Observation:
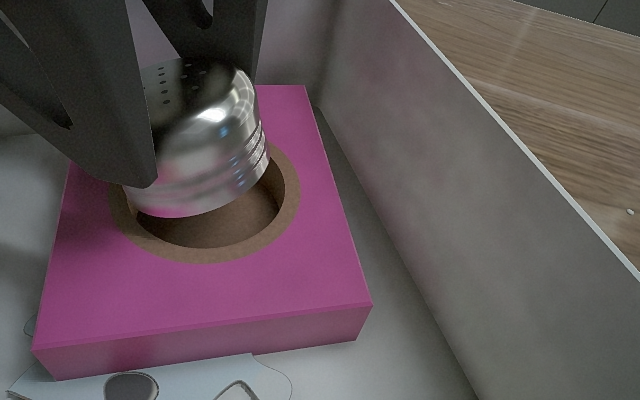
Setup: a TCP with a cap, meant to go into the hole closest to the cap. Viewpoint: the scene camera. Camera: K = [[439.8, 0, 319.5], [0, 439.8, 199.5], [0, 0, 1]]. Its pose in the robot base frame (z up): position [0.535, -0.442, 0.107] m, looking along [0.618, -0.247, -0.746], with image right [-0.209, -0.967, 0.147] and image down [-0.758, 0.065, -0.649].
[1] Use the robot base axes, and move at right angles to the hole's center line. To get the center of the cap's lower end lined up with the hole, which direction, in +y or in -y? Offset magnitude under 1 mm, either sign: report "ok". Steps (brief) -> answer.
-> Move right ≈ 1.9 mm, along [0.01, -1.00, 0.00]
Move away from the camera ≈ 0.2 mm, along [1.00, 0.01, 0.00]
y: 1.9 × -1.0 + 0.2 × 0.01 = -1.9 mm
Answer: -y
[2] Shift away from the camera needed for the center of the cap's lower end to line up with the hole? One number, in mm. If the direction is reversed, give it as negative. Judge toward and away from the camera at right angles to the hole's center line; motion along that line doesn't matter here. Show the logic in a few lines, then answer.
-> Leading end at [199, 166], hole at [208, 185]
Gap along the axis ≈ 6.7 mm
Pushed straight in, it lands at [200, 186]
Its miss has a component of 0.6 px towards the camera
Scale that way ≈ 3.06 px/mm
Offset = 0.6 / 3.06 = 0.2 mm
Answer: 0.2
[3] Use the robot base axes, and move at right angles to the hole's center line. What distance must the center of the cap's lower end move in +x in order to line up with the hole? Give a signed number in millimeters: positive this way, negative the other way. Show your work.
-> Move right ≈ 1.9 mm, along [0.01, -1.00, 0.00]
Move away from the camera ≈ 0.2 mm, along [1.00, 0.01, 0.00]
x: 1.9 × 0.01 + 0.2 × 1.0 = 0.2 mm
Answer: 0.2
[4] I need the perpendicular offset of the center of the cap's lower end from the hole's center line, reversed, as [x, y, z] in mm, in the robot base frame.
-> [0.2, -1.9, 0.0]
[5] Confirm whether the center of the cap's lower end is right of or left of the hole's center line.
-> Left
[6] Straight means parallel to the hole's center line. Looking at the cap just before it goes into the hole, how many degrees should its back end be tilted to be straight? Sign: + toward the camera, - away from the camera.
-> +10°
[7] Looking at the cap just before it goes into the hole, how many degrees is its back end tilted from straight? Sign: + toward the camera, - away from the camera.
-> -10°
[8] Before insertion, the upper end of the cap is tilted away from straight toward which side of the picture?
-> Left
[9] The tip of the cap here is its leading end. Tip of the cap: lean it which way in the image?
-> Left
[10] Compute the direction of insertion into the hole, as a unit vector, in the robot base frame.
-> [0.00, 0.00, -1.00]
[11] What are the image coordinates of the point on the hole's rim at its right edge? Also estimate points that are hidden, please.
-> [284, 180]
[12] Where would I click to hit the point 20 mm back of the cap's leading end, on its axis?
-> [166, 88]
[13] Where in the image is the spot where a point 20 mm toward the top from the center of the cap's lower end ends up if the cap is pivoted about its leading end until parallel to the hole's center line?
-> [193, 94]
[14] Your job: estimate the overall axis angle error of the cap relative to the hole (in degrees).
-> 18 degrees
